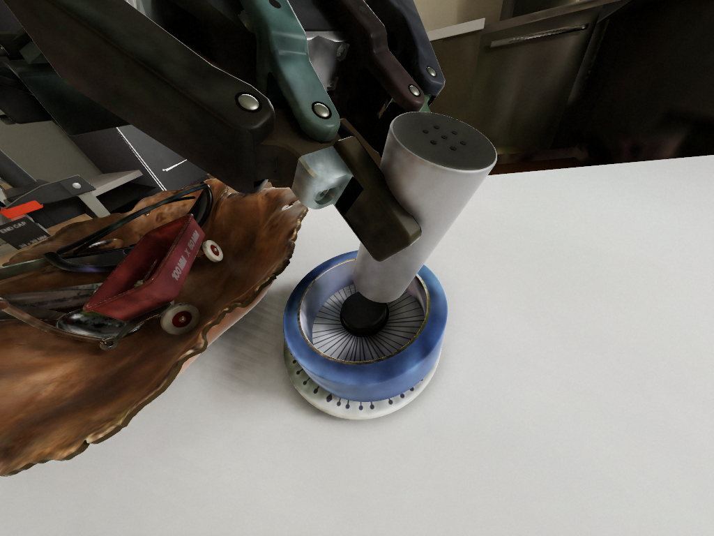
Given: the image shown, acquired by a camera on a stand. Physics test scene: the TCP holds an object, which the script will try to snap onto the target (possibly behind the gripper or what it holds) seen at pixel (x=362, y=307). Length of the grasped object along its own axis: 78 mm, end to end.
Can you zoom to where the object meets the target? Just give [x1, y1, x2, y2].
[220, 120, 490, 390]
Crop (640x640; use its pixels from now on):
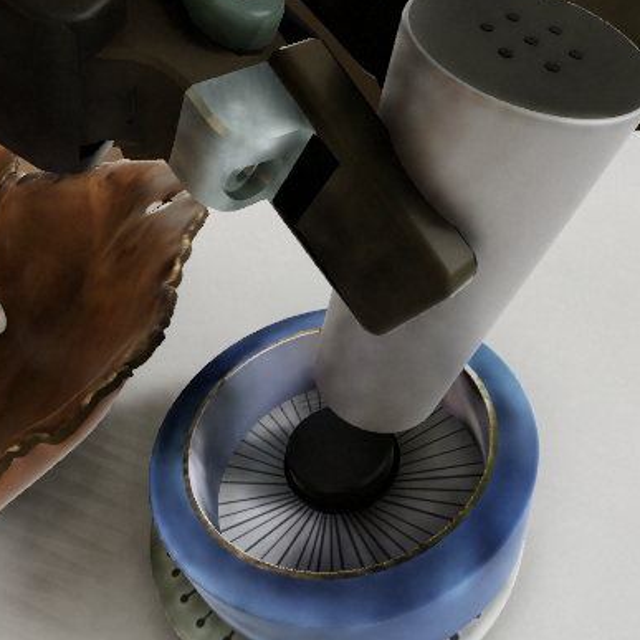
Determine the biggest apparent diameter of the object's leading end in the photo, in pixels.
131
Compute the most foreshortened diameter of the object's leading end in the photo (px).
108
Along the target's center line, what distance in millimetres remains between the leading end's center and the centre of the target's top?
25.0 mm
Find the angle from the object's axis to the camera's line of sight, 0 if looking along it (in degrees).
34
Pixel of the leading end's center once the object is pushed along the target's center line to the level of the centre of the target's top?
[386, 436]
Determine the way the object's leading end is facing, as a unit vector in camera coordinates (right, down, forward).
[-0.15, 0.54, 0.83]
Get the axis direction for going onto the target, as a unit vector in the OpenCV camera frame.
[0.17, 0.72, 0.67]
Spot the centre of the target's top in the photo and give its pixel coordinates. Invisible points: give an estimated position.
[337, 443]
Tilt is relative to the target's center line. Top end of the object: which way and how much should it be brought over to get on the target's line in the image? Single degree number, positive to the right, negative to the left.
-16°
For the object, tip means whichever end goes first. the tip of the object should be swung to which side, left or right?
right
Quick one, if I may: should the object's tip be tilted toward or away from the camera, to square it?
Toward
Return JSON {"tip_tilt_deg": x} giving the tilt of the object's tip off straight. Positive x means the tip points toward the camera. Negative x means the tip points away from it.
{"tip_tilt_deg": -16}
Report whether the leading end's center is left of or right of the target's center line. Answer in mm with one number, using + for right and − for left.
13.6
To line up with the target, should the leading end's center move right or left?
left
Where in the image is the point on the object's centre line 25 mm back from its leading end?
[406, 310]
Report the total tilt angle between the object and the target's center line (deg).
23
